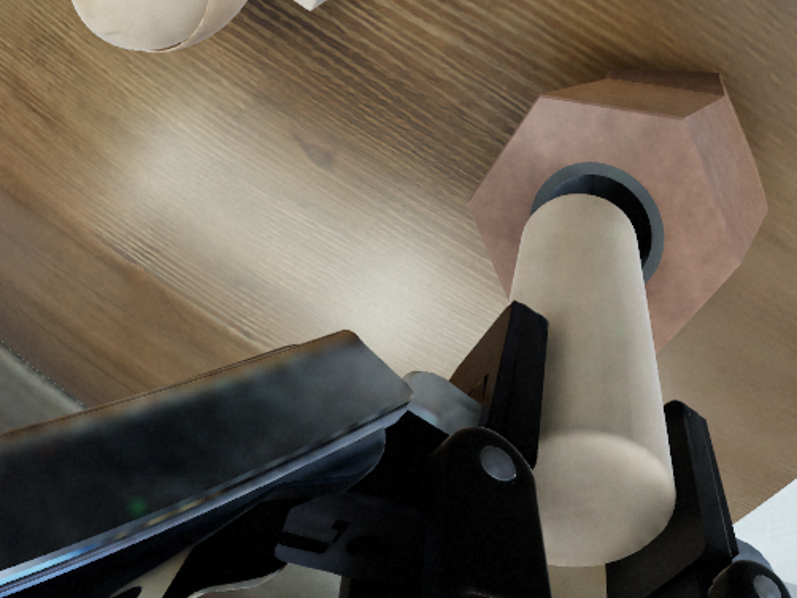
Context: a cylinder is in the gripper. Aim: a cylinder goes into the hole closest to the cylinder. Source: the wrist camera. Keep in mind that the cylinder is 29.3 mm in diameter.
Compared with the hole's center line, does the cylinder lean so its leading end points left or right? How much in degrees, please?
Left, 21°
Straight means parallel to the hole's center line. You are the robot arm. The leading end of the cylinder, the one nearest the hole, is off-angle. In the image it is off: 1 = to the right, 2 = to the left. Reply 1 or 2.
2
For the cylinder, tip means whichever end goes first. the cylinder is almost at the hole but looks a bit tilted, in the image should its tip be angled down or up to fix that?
its tip should be angled down.
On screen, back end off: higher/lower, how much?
Lower, 7°
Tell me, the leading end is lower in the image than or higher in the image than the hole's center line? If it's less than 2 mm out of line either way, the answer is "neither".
neither
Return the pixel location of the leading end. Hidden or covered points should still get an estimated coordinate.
(579,246)
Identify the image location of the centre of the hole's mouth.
(594,232)
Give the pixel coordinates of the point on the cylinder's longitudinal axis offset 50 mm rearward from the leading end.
(577,357)
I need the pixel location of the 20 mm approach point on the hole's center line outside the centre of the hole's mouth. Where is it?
(565,255)
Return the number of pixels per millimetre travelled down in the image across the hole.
3.6
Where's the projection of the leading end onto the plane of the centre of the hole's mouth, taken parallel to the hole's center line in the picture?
(593,234)
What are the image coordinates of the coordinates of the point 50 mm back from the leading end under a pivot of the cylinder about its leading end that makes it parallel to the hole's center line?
(481,319)
